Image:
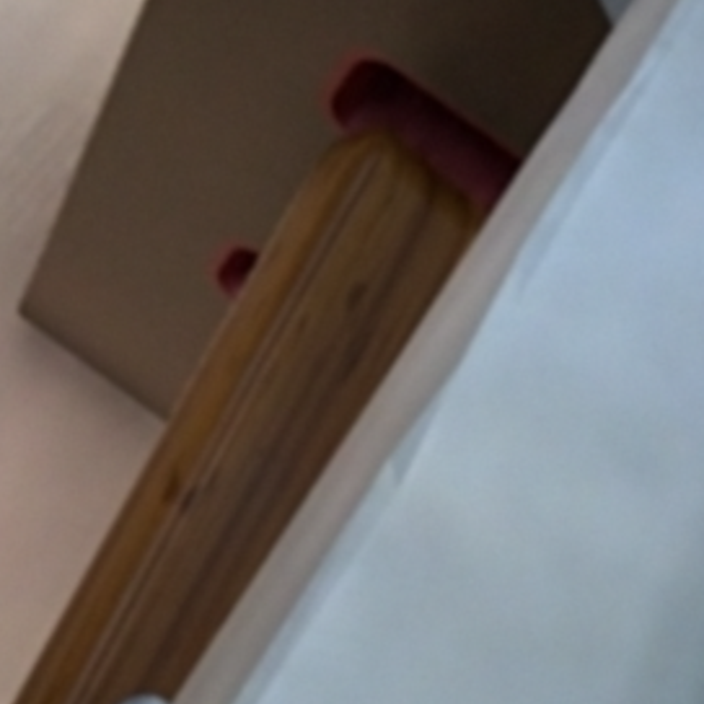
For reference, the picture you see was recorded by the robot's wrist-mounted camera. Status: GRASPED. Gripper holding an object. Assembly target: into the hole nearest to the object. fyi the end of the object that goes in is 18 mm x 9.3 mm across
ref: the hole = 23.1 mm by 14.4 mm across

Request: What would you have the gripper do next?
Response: Swing the object's tail end 6 degrees left and 7 degrees closer to the camera, pivoting on its leading end. Twist it 24 degrees counterclockwise, as seen from its tail end. Then slide it straight in.
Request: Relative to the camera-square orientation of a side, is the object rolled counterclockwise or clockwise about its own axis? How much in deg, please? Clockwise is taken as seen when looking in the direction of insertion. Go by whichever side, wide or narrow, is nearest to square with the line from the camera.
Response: Clockwise, 29 degrees
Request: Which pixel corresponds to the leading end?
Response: [430, 169]
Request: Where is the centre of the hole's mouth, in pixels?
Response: [443, 156]
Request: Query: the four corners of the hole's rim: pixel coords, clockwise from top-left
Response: [364, 45], [577, 201], [517, 259], [319, 114]
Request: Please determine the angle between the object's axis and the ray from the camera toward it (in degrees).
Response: 67 degrees
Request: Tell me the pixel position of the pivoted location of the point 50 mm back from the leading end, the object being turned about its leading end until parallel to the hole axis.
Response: [108, 626]
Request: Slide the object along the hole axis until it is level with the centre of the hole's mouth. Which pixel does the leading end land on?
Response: [442, 153]
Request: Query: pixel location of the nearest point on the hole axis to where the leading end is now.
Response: [432, 172]
